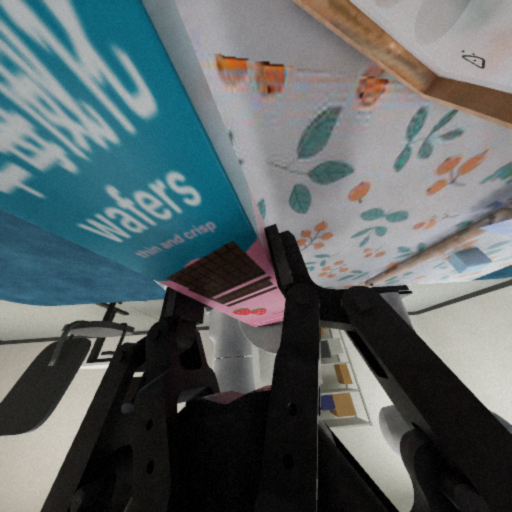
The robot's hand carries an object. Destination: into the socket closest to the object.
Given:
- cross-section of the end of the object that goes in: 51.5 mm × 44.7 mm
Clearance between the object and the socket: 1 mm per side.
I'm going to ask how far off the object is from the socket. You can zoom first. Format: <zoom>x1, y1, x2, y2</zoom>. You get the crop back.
<zoom>70, 90, 330, 350</zoom>
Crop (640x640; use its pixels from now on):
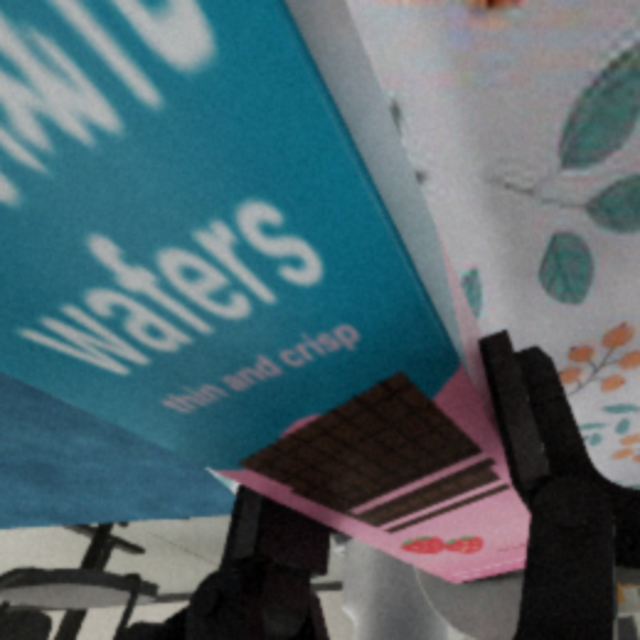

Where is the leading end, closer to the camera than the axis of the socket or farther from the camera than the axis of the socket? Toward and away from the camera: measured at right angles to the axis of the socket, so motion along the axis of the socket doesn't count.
Closer

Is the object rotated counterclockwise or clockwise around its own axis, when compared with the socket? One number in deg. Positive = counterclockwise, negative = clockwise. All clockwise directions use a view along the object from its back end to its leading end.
5

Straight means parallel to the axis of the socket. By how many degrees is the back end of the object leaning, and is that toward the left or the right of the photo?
9°, toward the left.
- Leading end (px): (501, 520)
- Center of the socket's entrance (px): (508, 532)
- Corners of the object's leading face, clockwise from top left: (443, 489), (543, 461), (571, 558), (455, 584)
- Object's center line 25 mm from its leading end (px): (485, 503)
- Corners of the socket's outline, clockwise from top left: (457, 497), (550, 485), (568, 573), (462, 583)
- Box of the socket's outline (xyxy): [457, 485, 568, 583]
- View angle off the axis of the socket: 16°
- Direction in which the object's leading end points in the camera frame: [0.34, 0.51, 0.79]

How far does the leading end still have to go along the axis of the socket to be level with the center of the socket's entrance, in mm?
Hard to tell from this far: probably 23 to 47 mm. A closer look would help.
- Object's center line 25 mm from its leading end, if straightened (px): (495, 501)
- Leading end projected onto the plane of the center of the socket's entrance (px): (507, 542)
